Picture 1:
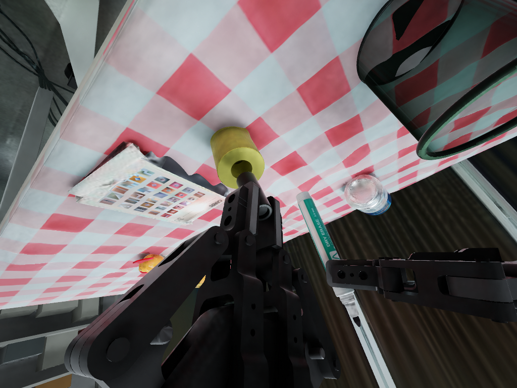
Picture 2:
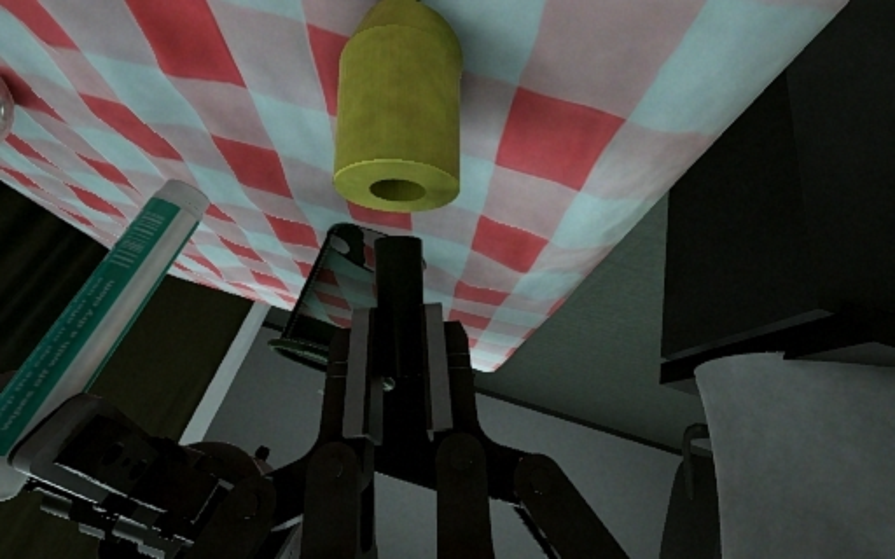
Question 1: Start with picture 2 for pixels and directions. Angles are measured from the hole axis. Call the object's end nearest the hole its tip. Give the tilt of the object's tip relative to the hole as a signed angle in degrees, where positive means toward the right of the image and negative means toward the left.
-4°
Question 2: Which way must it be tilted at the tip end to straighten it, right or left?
right
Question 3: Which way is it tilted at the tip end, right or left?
left
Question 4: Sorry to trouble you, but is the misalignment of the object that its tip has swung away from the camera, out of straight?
No
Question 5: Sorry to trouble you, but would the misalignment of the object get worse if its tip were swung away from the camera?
No
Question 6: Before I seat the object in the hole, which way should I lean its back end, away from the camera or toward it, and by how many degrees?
Toward the camera, by 4 degrees.
